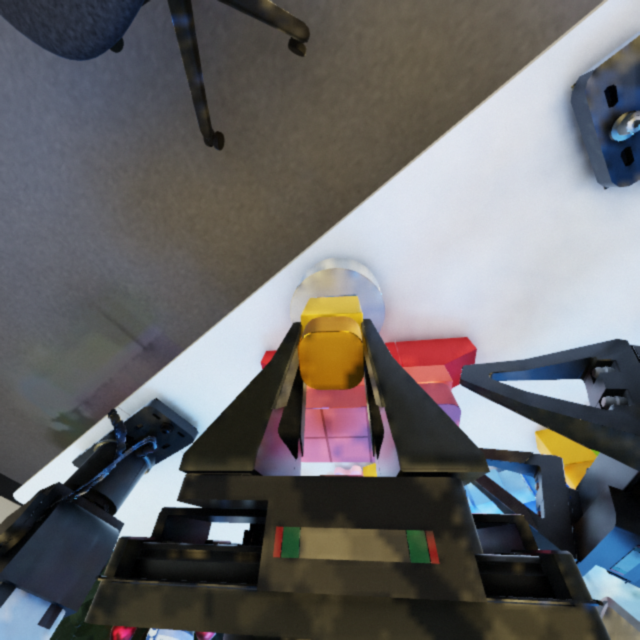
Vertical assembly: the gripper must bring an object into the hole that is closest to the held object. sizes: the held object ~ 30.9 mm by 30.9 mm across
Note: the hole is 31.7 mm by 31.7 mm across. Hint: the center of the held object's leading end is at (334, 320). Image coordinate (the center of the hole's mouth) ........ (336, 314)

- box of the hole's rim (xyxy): [313, 294, 358, 333]
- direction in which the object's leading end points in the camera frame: [0.08, -0.31, 0.95]
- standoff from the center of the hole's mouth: 29.5 mm
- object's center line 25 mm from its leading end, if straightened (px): (332, 340)
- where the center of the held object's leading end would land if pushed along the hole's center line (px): (336, 302)
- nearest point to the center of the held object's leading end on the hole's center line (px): (335, 334)
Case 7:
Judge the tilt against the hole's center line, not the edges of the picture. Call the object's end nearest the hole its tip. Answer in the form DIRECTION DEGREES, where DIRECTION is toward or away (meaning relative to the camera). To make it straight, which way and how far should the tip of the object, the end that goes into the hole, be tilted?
toward 9.2
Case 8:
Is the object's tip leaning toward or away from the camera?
It's leaning away from the camera.
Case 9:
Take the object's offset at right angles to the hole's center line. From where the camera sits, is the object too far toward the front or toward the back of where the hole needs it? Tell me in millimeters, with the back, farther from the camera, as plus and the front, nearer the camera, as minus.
-10.7 mm
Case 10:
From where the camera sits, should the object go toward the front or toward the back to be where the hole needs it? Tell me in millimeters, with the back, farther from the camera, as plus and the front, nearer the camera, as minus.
+10.7 mm
